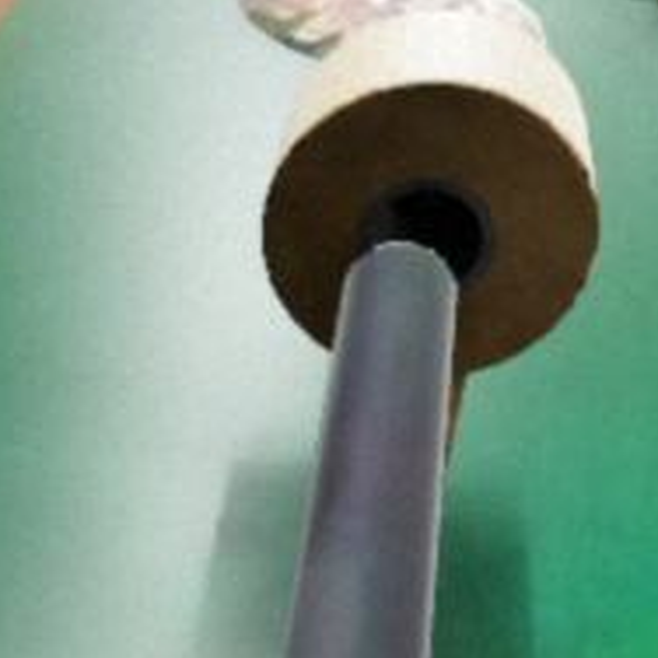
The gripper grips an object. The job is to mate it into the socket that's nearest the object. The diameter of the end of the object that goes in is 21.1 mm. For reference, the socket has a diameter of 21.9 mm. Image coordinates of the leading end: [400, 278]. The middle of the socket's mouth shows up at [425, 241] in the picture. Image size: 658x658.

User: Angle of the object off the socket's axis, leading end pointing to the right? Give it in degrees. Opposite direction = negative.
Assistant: 1

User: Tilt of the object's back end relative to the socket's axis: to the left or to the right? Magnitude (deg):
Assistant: left, 1°

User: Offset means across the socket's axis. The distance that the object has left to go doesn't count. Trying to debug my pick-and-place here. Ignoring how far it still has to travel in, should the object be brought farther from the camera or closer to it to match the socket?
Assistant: Closer

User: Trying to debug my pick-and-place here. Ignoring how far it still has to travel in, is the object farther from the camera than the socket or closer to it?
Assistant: Farther

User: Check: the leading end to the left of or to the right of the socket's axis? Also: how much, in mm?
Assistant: left, 4.1 mm

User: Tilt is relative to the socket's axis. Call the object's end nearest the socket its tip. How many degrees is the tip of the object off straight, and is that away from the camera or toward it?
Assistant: 8°, toward the camera

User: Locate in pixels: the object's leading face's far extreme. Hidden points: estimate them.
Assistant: [398, 317]

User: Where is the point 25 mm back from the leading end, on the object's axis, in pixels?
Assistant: [390, 364]

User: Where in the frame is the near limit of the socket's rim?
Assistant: [429, 189]

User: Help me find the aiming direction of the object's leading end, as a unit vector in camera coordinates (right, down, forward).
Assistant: [0.20, -0.72, 0.66]

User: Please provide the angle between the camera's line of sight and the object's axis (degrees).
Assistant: 37°

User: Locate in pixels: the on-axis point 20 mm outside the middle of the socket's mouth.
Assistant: [421, 293]

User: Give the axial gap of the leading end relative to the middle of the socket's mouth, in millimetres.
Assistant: 9.3 mm

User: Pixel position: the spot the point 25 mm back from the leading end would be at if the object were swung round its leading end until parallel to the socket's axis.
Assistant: [394, 348]

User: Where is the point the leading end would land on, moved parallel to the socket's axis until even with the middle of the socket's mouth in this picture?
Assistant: [403, 255]
